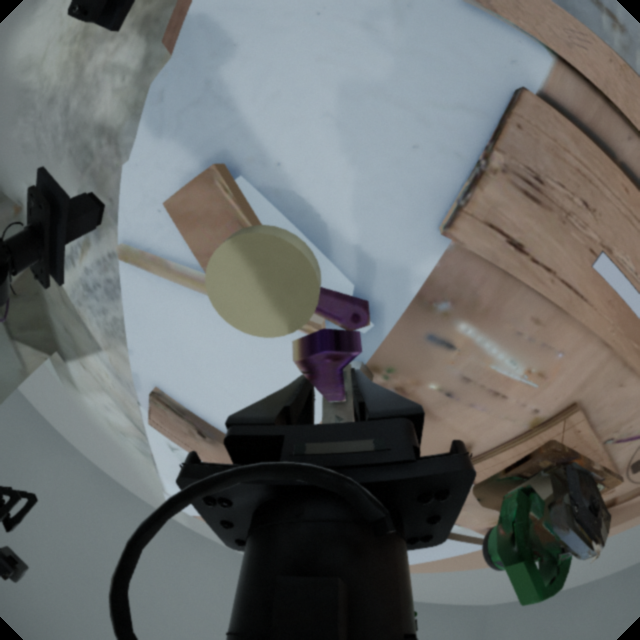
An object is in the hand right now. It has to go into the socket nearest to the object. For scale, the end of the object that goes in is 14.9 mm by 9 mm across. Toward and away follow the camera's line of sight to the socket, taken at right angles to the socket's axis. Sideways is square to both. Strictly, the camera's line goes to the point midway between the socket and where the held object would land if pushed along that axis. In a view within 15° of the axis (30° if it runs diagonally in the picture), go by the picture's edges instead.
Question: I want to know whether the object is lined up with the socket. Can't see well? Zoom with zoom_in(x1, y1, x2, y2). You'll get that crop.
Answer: zoom_in(270, 330, 370, 430)
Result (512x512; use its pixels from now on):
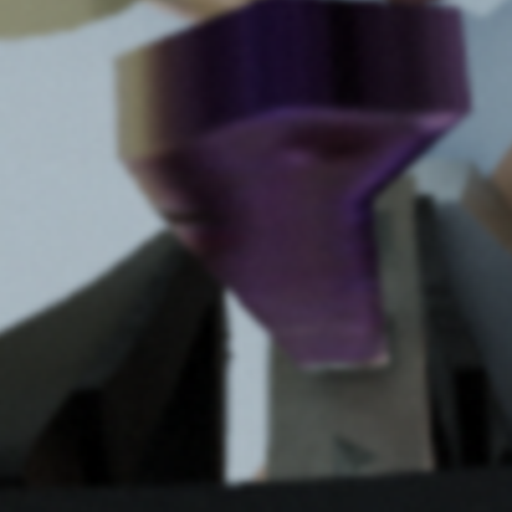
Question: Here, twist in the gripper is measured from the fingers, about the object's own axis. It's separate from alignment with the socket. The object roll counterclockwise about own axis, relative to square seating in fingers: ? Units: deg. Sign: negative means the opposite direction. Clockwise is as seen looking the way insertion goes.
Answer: 1
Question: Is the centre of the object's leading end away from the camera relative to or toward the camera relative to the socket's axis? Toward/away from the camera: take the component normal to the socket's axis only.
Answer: toward
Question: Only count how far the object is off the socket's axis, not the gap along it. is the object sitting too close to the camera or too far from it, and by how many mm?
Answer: too close to the camera, 1.5 mm
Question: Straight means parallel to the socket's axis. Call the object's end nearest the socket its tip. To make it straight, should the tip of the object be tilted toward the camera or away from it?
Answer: The tip should be tilted 13° toward the camera.
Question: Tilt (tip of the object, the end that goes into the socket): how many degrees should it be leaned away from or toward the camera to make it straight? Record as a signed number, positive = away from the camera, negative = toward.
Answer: -13°
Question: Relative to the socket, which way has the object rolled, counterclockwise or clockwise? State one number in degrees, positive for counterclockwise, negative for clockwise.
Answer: 2
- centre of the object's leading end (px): [343, 340]
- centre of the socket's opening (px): [347, 345]
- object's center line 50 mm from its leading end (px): [314, 276]
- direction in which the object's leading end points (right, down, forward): [0.13, 0.41, 0.90]
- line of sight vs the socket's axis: 23°
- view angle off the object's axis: 11°
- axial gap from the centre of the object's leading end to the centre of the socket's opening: 6.0 mm
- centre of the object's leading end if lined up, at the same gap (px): [341, 331]
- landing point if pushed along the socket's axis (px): [349, 353]
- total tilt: 13°
